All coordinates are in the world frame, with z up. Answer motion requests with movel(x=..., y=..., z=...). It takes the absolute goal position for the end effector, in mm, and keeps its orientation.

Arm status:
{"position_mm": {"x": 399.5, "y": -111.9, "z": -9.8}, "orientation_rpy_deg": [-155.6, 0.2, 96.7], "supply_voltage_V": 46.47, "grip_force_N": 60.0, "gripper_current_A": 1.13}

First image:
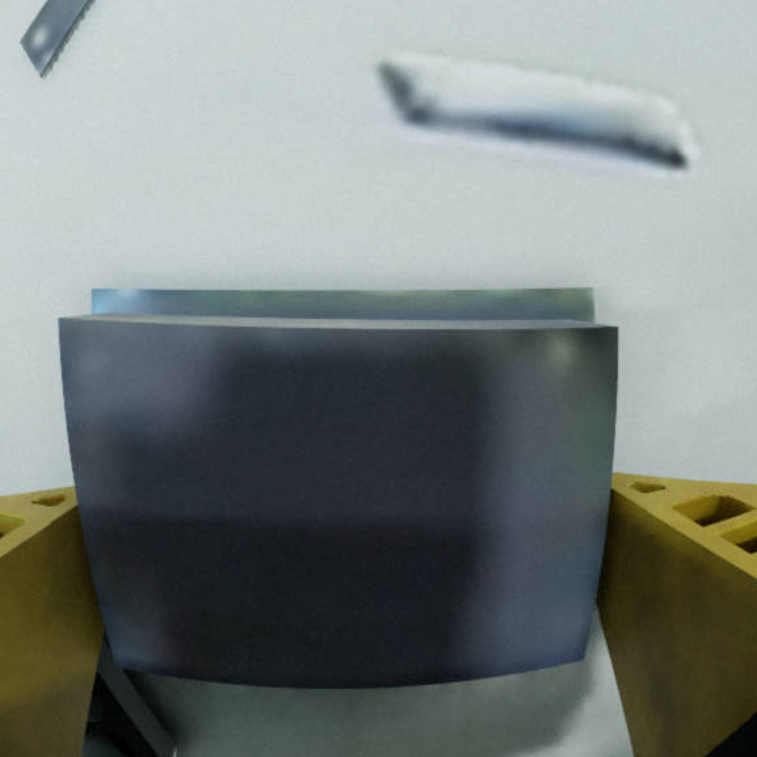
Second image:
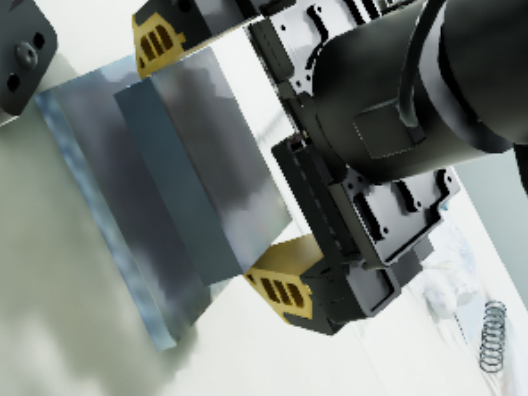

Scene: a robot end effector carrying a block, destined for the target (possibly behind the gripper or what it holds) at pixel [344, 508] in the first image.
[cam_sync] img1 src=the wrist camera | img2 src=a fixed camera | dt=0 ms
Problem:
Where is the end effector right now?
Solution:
{"x": 399.5, "y": -111.9, "z": -9.8}
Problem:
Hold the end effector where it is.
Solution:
movel(x=399.5, y=-111.9, z=-9.8)
